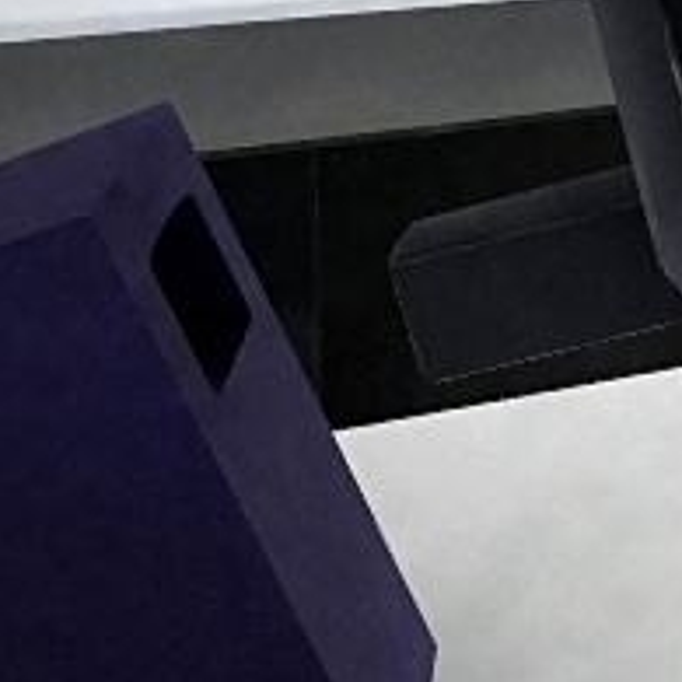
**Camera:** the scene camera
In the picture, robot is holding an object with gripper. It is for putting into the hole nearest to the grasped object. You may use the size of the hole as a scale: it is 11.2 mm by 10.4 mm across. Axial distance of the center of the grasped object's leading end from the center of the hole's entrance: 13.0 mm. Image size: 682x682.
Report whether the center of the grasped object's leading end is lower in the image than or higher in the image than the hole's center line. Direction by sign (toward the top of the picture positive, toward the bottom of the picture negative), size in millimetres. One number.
-5.3
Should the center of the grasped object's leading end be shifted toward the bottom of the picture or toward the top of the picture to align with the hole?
Up
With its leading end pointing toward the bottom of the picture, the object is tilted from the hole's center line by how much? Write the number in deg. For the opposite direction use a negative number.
-5
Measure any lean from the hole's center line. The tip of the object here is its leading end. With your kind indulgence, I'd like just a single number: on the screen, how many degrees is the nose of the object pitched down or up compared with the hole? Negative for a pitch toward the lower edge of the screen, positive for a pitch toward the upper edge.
+5°
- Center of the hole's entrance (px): [202, 288]
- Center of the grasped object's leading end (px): [416, 301]
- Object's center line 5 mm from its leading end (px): [492, 280]
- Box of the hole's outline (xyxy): [144, 184, 253, 400]
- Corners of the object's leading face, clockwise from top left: [408, 219], [446, 338], [425, 389], [382, 260]
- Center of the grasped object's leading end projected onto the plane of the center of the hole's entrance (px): [224, 370]
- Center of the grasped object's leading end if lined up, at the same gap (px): [391, 220]
